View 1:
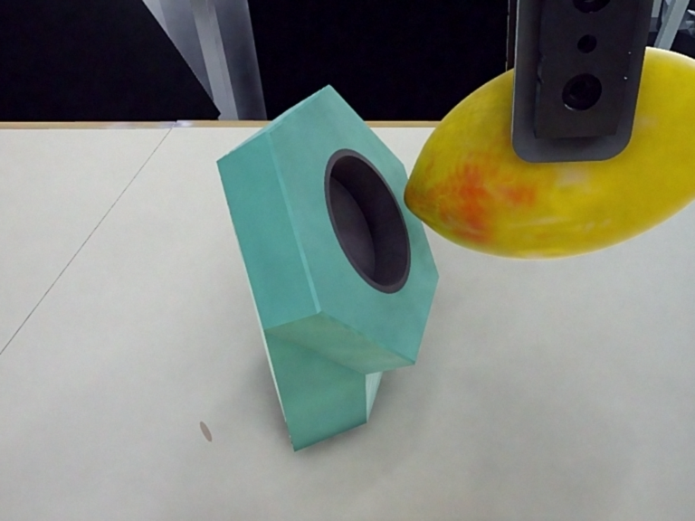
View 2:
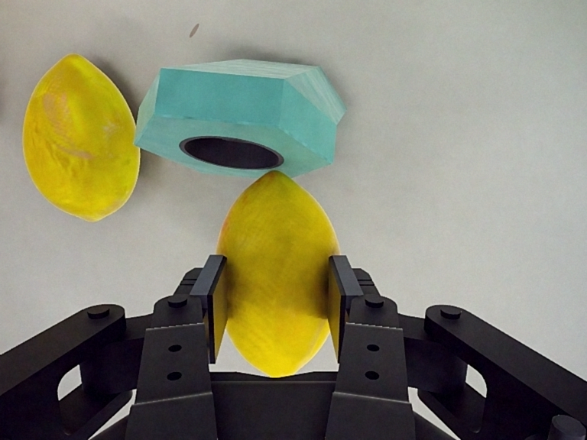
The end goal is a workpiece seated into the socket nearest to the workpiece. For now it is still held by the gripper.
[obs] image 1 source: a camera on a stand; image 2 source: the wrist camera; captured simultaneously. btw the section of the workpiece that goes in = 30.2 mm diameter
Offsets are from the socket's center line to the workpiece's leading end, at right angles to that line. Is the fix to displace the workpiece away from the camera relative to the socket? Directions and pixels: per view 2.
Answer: No

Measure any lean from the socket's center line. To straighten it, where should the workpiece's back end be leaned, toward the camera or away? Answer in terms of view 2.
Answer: It should be leaned toward the camera.

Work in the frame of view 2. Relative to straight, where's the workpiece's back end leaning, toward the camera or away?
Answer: It's leaning away from the camera.

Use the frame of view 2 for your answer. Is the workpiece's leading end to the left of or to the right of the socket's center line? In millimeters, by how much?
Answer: right, 16 mm

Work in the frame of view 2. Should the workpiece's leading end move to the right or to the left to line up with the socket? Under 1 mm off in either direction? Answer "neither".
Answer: left

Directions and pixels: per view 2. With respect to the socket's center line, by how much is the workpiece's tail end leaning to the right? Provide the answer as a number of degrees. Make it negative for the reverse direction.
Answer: 9
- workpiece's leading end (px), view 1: [404, 201]
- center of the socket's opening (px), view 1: [372, 220]
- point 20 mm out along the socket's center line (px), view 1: [442, 191]
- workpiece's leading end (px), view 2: [274, 170]
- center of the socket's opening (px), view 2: [232, 154]
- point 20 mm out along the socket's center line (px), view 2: [225, 206]
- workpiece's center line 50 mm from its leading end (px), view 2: [278, 298]
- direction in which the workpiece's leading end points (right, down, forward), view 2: [-0.03, -1.00, -0.02]
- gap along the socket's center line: 3 mm
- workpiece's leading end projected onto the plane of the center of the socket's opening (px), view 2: [275, 162]
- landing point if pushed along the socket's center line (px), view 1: [394, 205]

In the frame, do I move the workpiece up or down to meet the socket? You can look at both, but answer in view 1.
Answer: down

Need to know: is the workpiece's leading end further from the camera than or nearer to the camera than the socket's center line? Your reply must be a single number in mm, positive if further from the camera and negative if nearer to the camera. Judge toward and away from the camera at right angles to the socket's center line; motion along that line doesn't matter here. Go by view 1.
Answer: 17

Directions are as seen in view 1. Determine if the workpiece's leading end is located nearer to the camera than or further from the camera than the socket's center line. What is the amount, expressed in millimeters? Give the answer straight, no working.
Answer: further, 17 mm
